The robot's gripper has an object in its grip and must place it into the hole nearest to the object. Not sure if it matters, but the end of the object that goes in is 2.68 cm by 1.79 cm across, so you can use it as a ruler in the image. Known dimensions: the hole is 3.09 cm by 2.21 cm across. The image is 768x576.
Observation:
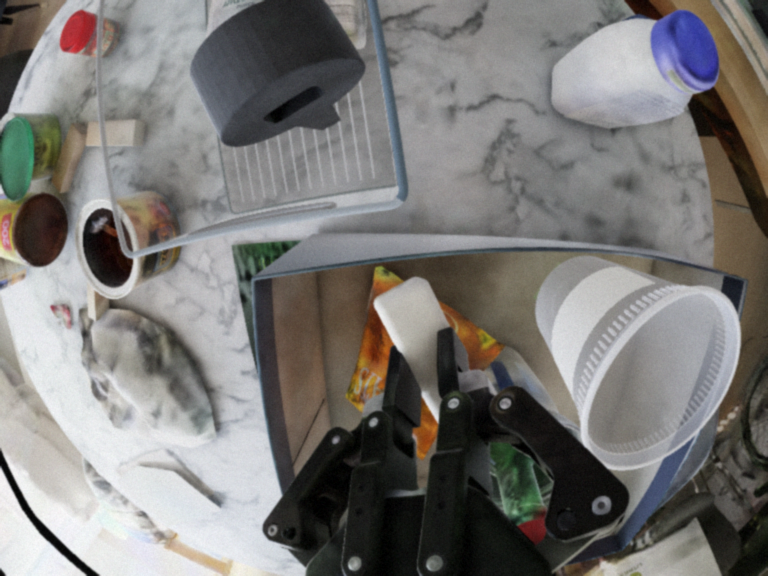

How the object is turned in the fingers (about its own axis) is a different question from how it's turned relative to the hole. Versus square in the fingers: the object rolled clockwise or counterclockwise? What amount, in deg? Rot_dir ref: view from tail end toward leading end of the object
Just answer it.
clockwise, 28 degrees

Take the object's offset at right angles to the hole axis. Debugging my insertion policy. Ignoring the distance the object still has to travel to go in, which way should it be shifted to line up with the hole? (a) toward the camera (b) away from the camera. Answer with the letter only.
b

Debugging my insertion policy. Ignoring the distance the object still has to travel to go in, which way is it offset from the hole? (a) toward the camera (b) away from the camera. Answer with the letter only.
a

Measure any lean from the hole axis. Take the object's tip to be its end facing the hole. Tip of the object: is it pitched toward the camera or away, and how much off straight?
Away, 4°

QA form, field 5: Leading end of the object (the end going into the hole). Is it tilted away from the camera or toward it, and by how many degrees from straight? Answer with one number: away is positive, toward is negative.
4°

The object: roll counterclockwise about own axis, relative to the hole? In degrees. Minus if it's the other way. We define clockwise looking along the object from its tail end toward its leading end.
-17

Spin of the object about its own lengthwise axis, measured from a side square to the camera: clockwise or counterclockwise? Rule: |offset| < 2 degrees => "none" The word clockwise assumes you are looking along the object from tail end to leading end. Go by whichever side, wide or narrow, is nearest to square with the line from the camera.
clockwise
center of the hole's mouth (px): (294, 105)
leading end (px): (397, 287)
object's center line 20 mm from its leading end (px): (415, 324)
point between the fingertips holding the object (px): (428, 348)
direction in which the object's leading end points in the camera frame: [-0.45, -0.87, -0.20]
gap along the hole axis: 101 mm
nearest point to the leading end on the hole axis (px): (390, 279)
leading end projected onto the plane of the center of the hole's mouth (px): (290, 92)
